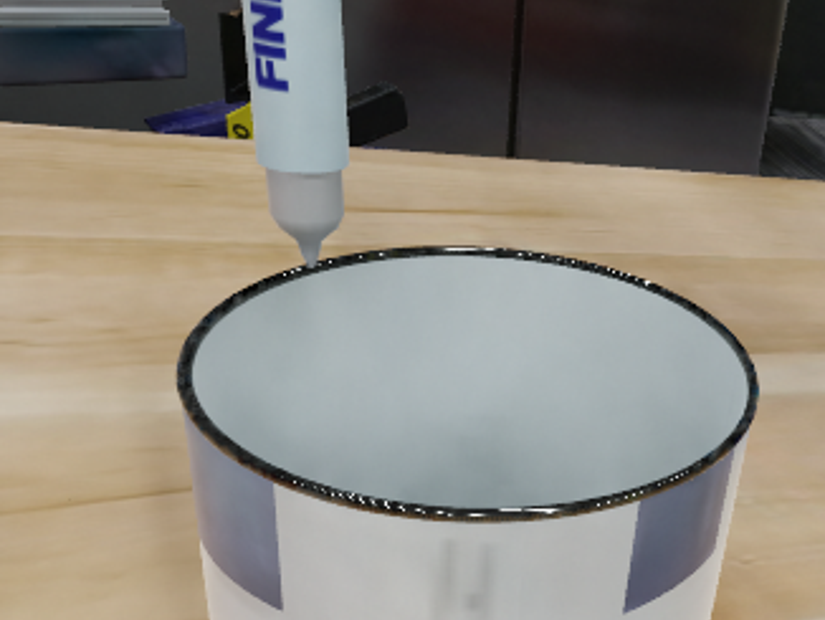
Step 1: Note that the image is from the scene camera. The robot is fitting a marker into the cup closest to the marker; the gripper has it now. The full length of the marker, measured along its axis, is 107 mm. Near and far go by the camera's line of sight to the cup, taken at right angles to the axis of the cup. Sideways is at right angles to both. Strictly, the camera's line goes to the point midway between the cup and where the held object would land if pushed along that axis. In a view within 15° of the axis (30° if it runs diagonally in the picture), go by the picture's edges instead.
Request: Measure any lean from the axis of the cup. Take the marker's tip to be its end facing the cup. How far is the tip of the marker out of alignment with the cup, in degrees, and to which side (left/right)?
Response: 2.5 degrees, right
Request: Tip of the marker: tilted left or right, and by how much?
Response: Right by 2.5°
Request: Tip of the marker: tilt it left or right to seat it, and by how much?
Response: Left by 2.5°
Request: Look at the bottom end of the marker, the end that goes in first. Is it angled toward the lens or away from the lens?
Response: toward
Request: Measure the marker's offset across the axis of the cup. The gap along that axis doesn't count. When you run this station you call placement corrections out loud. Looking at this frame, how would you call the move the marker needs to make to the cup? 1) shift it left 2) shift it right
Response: 2
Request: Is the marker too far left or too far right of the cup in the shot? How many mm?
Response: Left, 23 mm
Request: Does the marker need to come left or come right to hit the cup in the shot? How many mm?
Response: Right, 23 mm
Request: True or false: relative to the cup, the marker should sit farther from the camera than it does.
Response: False
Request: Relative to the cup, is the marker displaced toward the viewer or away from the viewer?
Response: Away from the viewer
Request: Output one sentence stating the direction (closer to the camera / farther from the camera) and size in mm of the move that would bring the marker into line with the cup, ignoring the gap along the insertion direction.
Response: Move it 12 mm closer to the camera.
